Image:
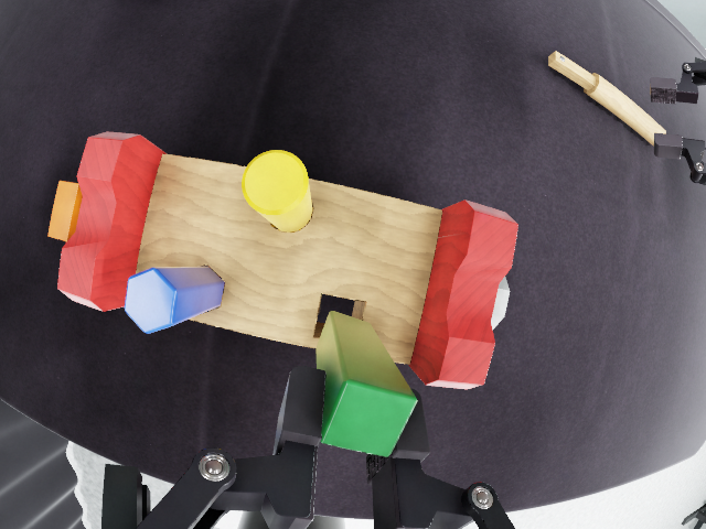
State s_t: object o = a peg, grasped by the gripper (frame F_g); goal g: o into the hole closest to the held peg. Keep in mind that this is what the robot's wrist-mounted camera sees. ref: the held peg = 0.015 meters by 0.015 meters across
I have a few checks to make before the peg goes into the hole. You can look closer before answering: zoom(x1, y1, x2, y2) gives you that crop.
zoom(260, 250, 430, 420)
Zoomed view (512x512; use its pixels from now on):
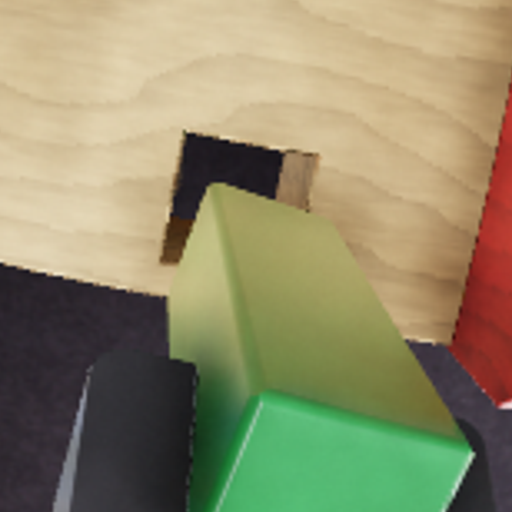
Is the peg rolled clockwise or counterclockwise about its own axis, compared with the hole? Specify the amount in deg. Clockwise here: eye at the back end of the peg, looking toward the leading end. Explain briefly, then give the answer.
Across its leading end, its midline runs from [187, 239] to [313, 280]
Matched to the hole, that would run from [184, 248] to [315, 271]
So it's rolled about 8° clockwise
Answer: 8° clockwise
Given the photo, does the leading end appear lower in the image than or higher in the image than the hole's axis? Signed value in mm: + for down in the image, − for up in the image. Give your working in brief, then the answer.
Leading end at [250, 260], hole at [238, 209]
Gap along the axis ≈ 5.0 mm
Pushed straight in, it lands at [247, 250]
Its miss has a component of 40.8 px down in the image
Scale that way ≈ 8.44 px/mm
Offset = 40.8 / 8.44 = 4.8 mm
Answer: 4.8
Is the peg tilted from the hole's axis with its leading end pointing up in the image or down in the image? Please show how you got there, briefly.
Leading end at [250, 260]
50 mm back along its center line: [318, 491]
If it were straight, that would be at [307, 434]
The difference has a component of 58.1 px down in the image
At about 13.82 px/mm, that's 58.1 / 13.82 = 4.2 mm
Its back end leans asin(4.2 / 50) = 5° that way, so its leading end points up in the image
Answer: Up
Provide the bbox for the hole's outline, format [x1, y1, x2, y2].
[159, 130, 318, 285]
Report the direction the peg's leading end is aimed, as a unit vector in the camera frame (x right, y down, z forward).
[-0.11, -0.10, 0.99]
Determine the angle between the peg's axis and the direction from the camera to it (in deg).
19
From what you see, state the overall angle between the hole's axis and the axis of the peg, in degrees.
5
